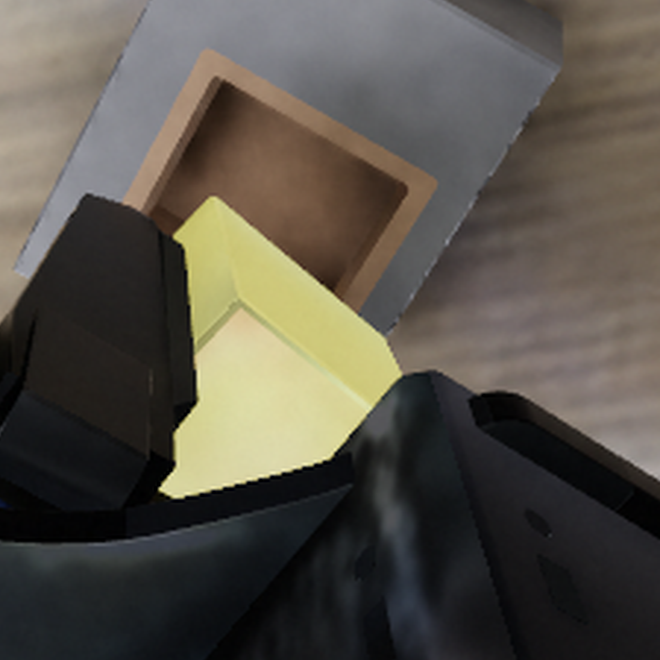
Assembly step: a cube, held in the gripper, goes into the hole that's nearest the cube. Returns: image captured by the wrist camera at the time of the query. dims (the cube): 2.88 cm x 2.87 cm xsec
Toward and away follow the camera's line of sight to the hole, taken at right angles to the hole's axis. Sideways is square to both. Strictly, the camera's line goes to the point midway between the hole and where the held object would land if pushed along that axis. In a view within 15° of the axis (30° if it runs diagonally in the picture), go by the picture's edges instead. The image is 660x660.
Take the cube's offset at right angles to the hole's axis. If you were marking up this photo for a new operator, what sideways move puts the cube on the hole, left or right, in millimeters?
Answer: Left, 3.4 mm

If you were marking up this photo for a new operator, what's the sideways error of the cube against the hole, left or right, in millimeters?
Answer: Right, 3.4 mm

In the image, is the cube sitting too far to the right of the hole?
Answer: Yes

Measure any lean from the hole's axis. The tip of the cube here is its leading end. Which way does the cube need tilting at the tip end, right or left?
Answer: Right

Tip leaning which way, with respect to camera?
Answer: Away from the camera.

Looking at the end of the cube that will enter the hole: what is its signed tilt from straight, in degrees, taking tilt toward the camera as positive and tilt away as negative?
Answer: -11°

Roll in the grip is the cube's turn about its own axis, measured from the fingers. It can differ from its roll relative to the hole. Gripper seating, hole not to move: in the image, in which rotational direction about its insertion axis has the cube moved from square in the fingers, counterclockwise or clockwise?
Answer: Clockwise

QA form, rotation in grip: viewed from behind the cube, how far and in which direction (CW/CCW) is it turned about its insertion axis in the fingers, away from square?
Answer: 8° CW

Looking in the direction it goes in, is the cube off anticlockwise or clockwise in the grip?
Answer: clockwise

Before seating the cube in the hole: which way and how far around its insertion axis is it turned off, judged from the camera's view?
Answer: clockwise 15°

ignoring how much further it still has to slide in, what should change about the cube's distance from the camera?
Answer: make it closer
